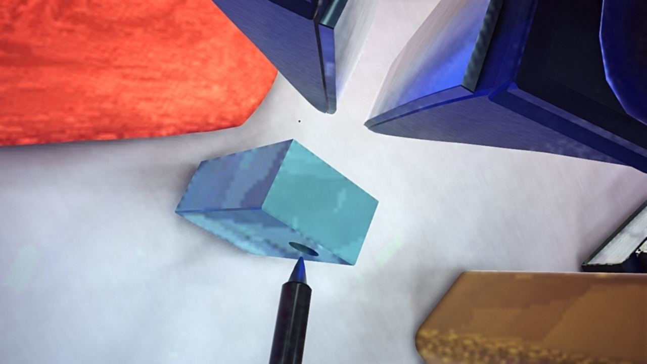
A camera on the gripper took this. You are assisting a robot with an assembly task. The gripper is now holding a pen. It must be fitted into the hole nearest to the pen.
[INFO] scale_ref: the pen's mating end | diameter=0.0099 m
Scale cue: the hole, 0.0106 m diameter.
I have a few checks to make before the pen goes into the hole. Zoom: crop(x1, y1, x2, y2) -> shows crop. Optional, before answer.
crop(210, 210, 350, 350)
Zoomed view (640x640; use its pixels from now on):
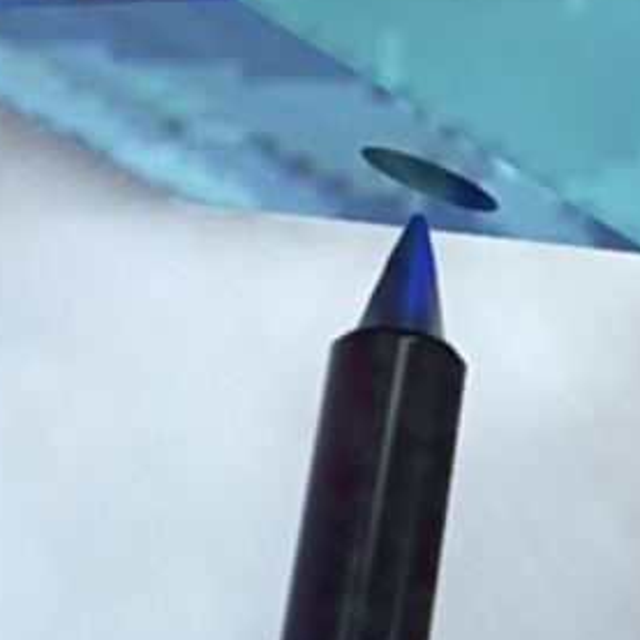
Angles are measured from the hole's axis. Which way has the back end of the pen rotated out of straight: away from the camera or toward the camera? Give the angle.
Toward the camera, 10°
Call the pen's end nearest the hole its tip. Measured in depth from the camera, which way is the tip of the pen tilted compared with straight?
Away from the camera
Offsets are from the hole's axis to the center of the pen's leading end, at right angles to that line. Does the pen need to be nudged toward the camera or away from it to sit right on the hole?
Toward it
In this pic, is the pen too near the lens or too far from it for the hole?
Too far
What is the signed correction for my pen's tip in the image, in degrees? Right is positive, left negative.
13°
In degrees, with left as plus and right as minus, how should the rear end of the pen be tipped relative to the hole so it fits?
+13°
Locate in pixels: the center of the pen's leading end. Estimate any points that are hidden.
[419, 216]
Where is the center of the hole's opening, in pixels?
[429, 179]
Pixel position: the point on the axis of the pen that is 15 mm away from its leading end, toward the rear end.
[388, 417]
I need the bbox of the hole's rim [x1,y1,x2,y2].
[361, 146, 498, 212]
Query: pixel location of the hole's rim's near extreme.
[435, 164]
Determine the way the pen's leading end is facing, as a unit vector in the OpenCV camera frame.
[0.12, -0.86, 0.49]
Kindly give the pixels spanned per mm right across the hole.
14.0
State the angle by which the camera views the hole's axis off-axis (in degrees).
78°
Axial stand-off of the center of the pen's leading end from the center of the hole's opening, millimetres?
1.8 mm
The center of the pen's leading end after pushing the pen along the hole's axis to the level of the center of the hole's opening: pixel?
[428, 193]
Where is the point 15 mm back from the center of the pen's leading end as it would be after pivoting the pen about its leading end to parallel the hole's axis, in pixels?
[337, 410]
